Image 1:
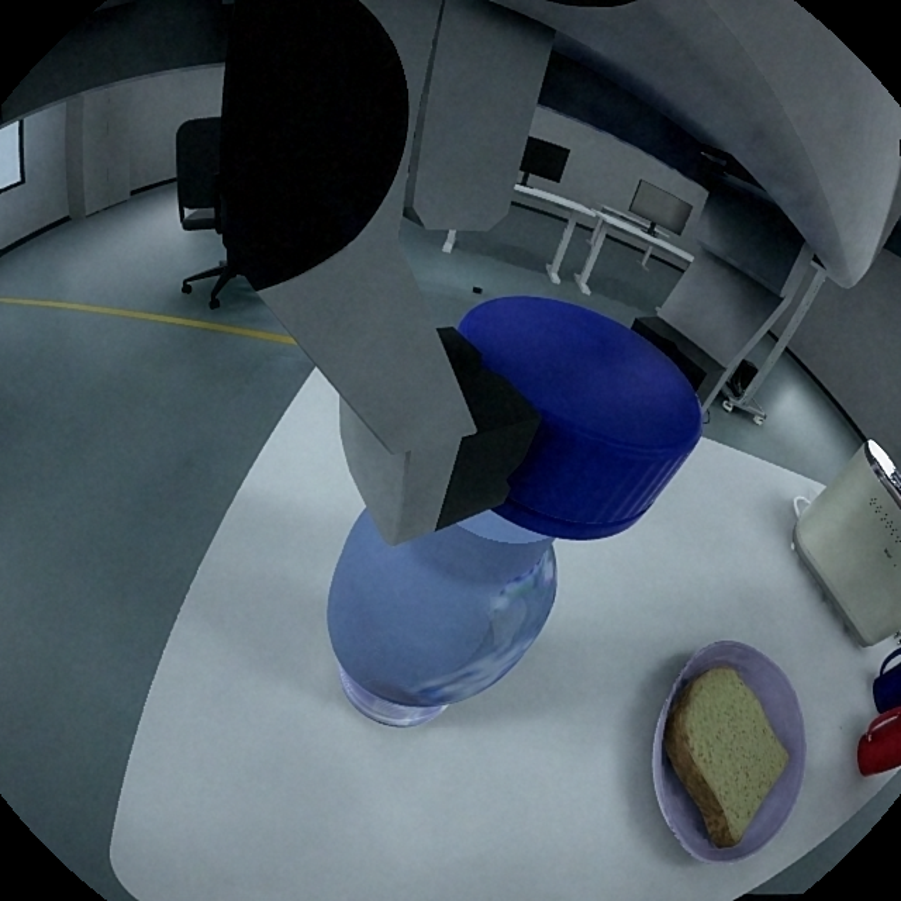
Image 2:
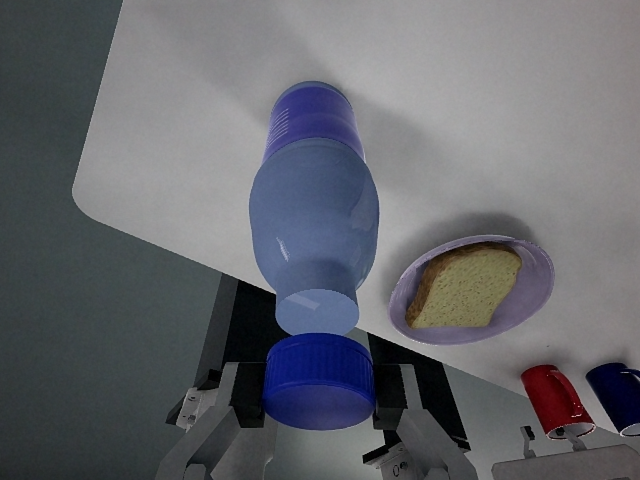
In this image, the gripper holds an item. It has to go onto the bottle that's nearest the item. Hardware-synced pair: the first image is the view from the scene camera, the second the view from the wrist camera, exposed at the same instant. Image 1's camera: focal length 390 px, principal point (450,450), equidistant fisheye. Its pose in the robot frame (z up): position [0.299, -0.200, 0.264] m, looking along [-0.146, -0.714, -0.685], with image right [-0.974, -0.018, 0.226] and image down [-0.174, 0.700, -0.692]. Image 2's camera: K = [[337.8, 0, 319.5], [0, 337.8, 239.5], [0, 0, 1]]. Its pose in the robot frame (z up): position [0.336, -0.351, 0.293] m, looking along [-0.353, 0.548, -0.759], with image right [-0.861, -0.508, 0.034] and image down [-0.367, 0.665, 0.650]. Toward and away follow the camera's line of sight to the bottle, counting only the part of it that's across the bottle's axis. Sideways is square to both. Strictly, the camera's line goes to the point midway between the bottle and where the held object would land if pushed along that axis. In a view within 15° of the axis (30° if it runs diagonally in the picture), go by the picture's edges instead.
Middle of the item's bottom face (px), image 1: (551,440)
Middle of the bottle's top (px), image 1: (499,474)
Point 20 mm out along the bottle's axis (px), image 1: (534,398)
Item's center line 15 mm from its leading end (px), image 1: (584,370)
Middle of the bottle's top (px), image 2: (317,317)
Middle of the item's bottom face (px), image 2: (319,362)
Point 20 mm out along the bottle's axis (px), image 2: (319,362)
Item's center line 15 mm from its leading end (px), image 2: (318,401)
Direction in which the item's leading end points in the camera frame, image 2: [0.03, -0.65, 0.76]
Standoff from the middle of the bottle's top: 16.2 mm
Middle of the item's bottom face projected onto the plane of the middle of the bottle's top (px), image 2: (318,326)
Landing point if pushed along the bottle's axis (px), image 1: (518,498)
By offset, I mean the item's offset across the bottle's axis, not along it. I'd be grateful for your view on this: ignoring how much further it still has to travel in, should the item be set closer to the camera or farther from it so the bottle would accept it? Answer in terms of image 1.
farther
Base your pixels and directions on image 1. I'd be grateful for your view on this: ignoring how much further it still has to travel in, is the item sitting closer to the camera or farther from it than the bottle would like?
closer
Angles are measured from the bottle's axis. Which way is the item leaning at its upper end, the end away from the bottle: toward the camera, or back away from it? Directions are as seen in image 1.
Toward the camera
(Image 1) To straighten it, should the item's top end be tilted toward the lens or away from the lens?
Away from the lens, 3 degrees.
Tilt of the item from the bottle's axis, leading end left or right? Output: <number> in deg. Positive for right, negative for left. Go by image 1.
2
